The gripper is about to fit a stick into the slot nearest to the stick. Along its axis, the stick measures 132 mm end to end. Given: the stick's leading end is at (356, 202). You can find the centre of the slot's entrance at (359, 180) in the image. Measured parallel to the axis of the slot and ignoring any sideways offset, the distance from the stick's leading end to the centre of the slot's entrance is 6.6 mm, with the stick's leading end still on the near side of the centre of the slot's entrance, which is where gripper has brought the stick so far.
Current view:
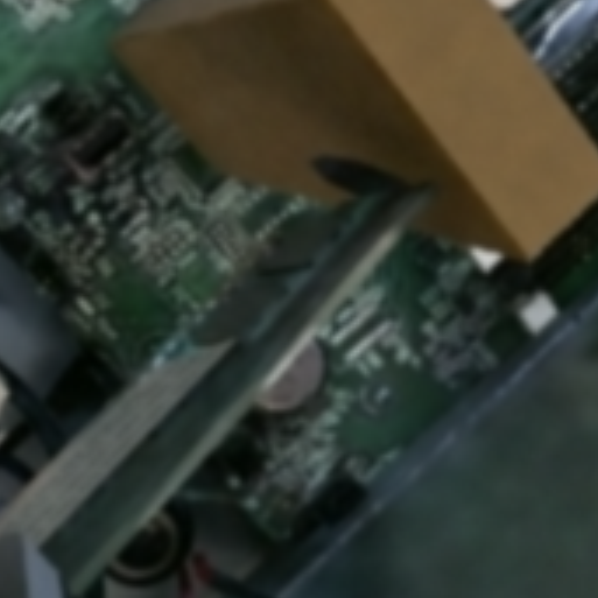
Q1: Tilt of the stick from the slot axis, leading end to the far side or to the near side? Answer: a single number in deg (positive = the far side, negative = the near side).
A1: 20
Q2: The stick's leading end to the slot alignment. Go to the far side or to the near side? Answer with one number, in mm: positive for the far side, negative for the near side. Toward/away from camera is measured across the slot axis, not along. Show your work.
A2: Leading end at (356, 202), slot at (359, 180)
Gap along the axis ≈ 6.6 mm
Pushed straight in, it lands at (395, 166)
Its miss has a component of 35.0 px to the near side
Scale that way ≈ 1.79 px/mm
Offset = 35.0 / 1.79 = 19.6 mm
Answer: 19.6
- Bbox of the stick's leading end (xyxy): [287, 179, 441, 222]
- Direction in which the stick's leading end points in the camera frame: [0.63, -0.67, 0.39]
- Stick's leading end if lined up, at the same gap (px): (325, 211)
